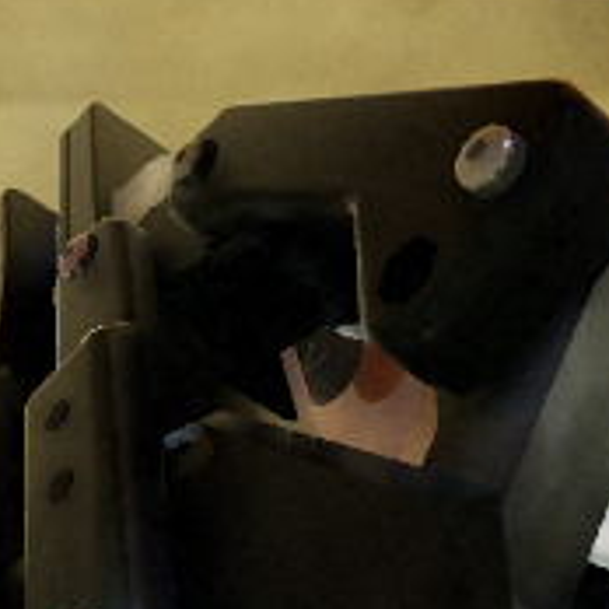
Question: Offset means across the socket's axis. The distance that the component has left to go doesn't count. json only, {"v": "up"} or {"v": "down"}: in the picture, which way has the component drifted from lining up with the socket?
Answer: {"v": "down"}
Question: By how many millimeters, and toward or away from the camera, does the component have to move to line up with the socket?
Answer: 3.6 mm toward the camera.
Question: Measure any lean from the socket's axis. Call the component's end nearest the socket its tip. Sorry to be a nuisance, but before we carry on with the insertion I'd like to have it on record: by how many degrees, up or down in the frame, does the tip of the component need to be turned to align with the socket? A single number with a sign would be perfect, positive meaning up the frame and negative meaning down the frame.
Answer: +11°
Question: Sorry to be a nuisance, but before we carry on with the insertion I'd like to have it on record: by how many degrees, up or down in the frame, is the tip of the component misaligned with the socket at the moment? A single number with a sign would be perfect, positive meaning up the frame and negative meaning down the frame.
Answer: -11°
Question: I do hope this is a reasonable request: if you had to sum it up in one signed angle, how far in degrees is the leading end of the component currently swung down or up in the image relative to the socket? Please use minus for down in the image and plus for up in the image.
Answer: -11°
